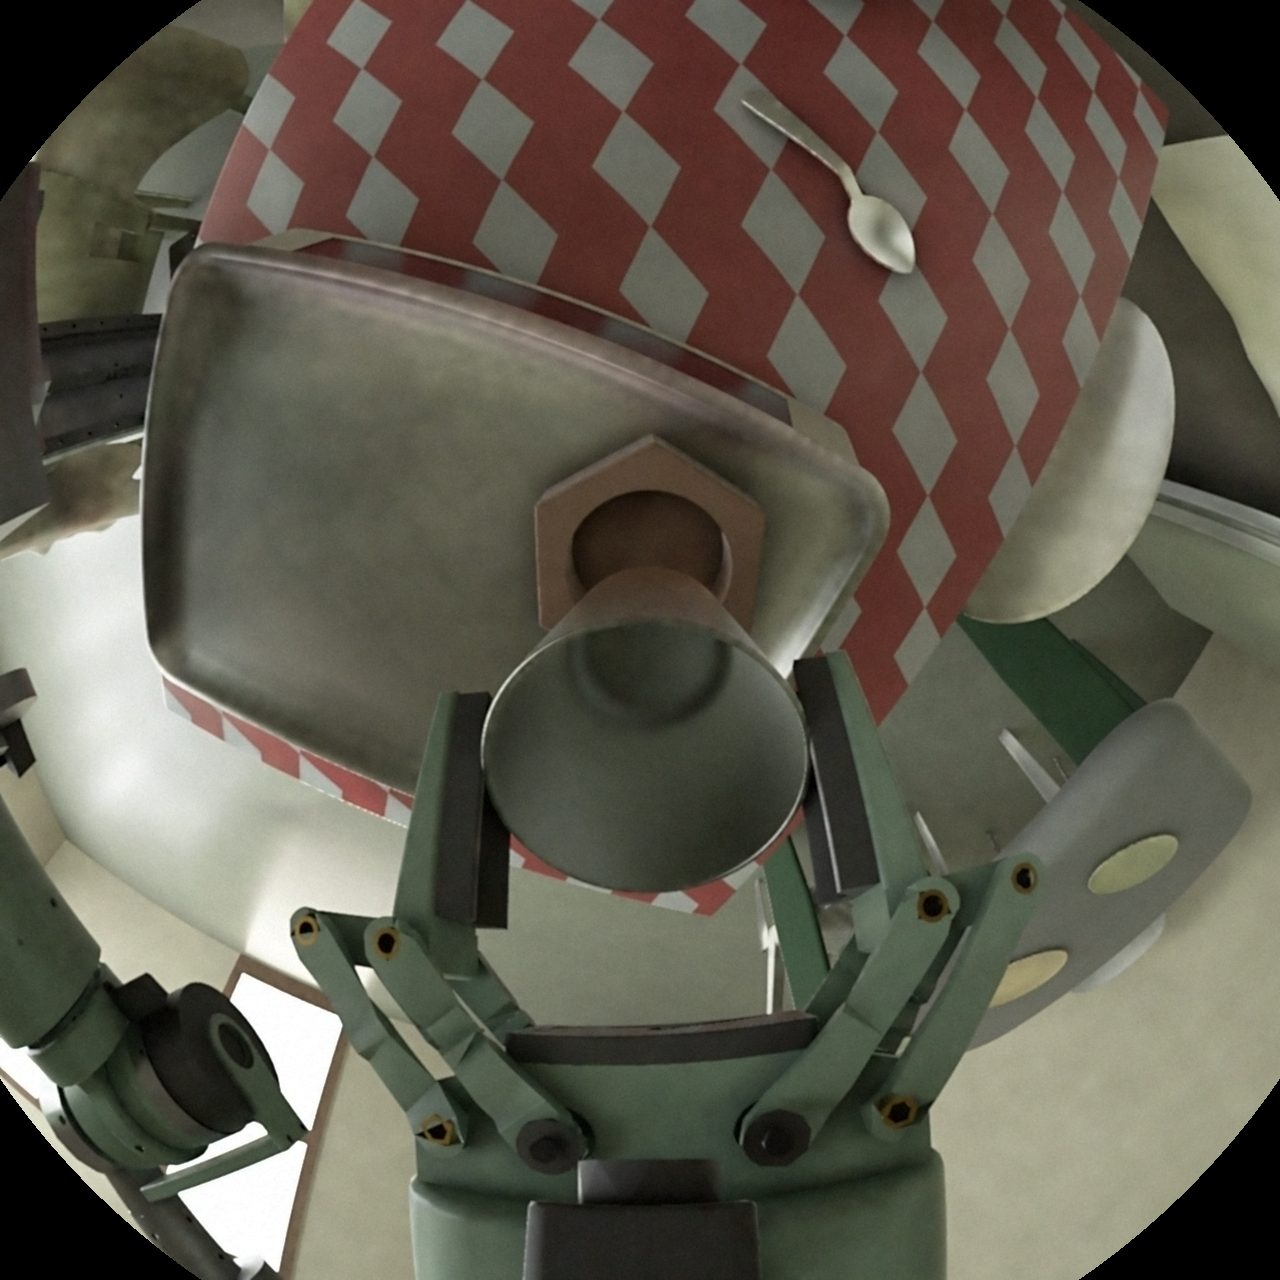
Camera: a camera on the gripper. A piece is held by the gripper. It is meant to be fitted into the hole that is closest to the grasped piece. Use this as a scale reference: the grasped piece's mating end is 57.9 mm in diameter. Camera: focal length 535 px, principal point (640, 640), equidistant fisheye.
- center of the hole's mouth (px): (648, 571)
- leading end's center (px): (649, 647)
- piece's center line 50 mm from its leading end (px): (647, 720)
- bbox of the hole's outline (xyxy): [564, 489, 731, 645]
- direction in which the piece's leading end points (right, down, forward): [0.03, -0.34, 0.94]
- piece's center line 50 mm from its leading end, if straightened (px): (652, 745)
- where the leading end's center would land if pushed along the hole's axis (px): (648, 614)
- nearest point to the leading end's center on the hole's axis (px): (649, 600)
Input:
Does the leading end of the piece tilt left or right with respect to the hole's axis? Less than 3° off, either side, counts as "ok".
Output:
ok
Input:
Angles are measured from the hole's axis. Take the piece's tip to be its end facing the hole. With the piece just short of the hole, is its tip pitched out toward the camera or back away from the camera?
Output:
Back away from the camera
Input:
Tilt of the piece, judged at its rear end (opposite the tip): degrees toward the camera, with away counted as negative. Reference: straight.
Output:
9°
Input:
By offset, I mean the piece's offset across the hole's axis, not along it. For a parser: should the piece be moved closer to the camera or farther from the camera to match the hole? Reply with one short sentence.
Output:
It should be moved closer to the camera.
